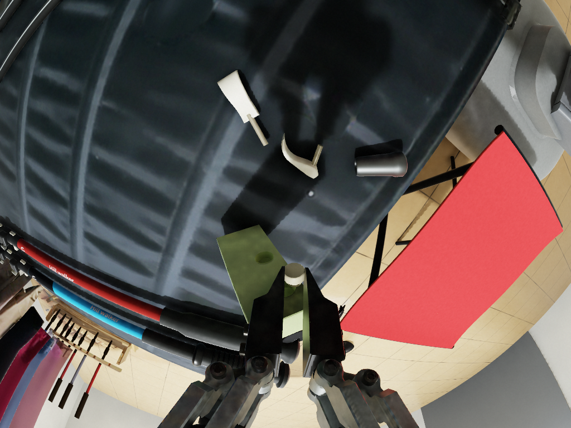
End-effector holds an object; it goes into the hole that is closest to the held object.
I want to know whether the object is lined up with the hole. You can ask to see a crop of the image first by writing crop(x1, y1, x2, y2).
crop(250, 230, 350, 330)
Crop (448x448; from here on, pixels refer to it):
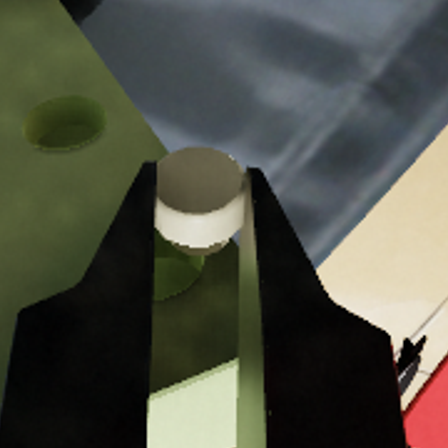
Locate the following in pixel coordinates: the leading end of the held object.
(199,230)
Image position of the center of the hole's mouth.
(152,262)
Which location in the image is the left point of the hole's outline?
(100,269)
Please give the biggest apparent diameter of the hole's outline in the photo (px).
103
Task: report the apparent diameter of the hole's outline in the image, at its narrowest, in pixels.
73
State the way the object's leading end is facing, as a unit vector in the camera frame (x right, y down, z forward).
[0.06, 0.80, 0.60]
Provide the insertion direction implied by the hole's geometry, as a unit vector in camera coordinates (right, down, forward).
[0.11, 0.87, 0.47]
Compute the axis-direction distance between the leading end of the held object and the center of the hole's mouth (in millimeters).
5.6
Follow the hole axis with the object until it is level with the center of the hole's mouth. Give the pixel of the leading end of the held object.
(203,261)
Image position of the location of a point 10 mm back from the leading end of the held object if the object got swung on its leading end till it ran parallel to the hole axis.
(191,171)
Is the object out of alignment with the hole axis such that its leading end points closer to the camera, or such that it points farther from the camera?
Farther
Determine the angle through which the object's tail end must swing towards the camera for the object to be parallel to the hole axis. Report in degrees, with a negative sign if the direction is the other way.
-9
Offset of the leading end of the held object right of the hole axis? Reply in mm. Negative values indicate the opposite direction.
6.5
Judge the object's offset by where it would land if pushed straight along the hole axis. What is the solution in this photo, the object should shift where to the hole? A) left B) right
A
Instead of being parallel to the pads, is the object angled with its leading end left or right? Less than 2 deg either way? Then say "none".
Right
